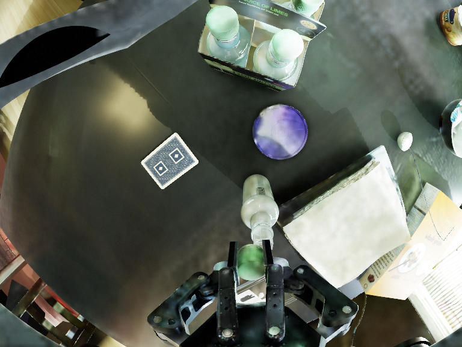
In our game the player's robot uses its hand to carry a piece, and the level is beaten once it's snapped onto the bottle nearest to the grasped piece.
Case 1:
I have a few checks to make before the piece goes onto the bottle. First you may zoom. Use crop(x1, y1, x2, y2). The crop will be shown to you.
crop(190, 220, 290, 320)
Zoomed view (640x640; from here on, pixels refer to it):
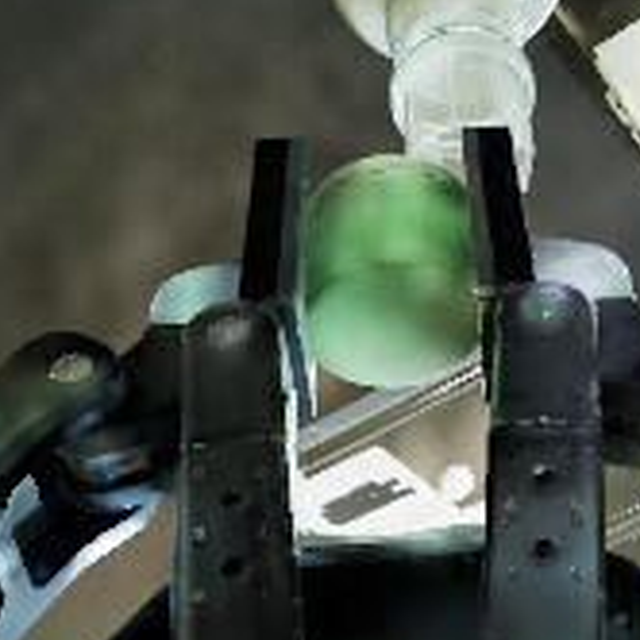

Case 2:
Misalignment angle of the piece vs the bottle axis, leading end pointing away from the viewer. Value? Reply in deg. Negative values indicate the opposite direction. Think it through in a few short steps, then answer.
If it were straight, the piece would be seen about 41° from end-on
It's seen about 41° from end-on
Its tail end leans 41 - 41 = 0°
=> 0

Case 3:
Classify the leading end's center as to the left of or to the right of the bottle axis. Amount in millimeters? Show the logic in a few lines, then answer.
Leading end at x=390, y=220, bottle at x=469, y=168
Gap along the axis ≈ 16.0 mm
Pushed straight on, it lands at x=388, y=154
Its miss has a component of 80.3 px to the left
Scale that way ≈ 6.42 px/mm
Offset = 80.3 / 6.42 = 12.5 mm
=> left, 12.5 mm

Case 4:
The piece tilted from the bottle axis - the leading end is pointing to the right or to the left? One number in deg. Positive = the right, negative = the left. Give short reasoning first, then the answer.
Leading end at x=390, y=220
20 mm back along its center line: x=392, y=315
If it were straight, that would be at x=391, y=315
The difference has a component of 0.4 px to the right
At about 7.49 px/mm, that's 0.4 / 7.49 = 0.1 mm
Its tail end leans asin(0.1 / 20) = 0° that way
=> 0

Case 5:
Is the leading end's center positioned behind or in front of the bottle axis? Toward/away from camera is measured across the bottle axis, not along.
in front

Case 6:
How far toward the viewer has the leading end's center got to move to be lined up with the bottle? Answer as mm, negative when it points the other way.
-4.0
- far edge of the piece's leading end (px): x=395, y=281
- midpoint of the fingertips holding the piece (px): x=388, y=184
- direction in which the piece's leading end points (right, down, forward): [0.06, -0.33, 0.94]
